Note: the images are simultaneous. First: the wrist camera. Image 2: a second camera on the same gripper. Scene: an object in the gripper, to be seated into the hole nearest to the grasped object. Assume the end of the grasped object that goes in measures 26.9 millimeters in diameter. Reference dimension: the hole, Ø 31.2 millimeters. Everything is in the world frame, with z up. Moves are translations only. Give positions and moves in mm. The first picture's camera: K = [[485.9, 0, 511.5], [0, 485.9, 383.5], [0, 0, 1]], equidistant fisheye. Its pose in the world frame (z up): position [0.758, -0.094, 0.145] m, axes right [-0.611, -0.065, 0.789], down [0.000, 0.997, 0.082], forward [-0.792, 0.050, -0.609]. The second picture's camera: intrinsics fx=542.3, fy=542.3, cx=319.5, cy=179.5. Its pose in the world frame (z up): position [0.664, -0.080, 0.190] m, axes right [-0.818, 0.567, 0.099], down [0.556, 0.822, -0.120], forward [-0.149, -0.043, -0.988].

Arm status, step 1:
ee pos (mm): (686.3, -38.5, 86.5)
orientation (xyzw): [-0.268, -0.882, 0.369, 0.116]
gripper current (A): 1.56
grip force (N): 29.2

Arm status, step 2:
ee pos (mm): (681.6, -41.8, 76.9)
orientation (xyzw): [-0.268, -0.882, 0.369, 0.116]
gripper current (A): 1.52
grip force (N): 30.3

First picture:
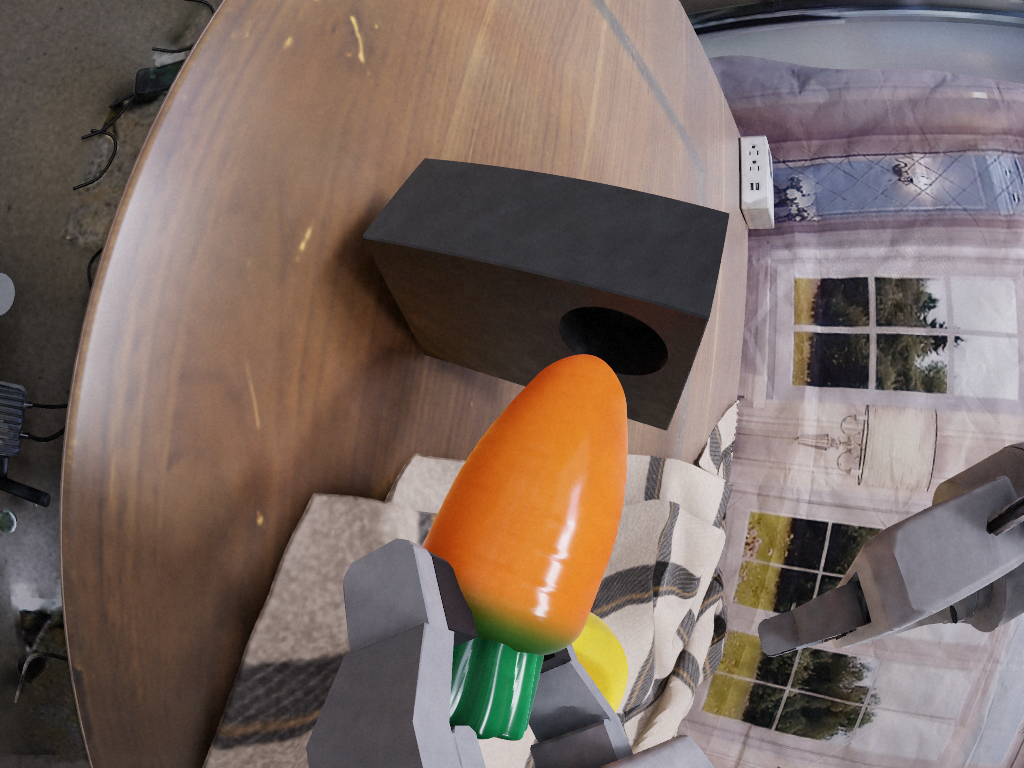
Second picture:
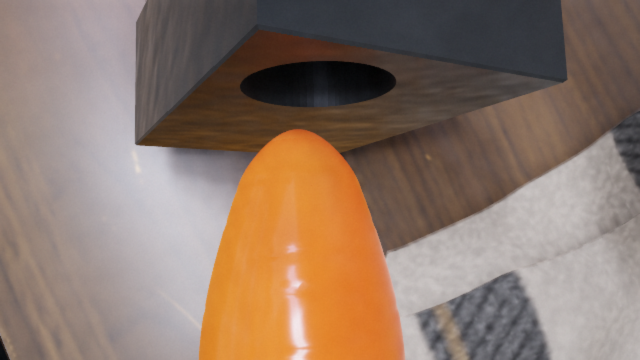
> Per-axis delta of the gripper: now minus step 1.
(-4.7, -3.3, -9.6)
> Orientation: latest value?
[-0.268, -0.882, 0.369, 0.116]
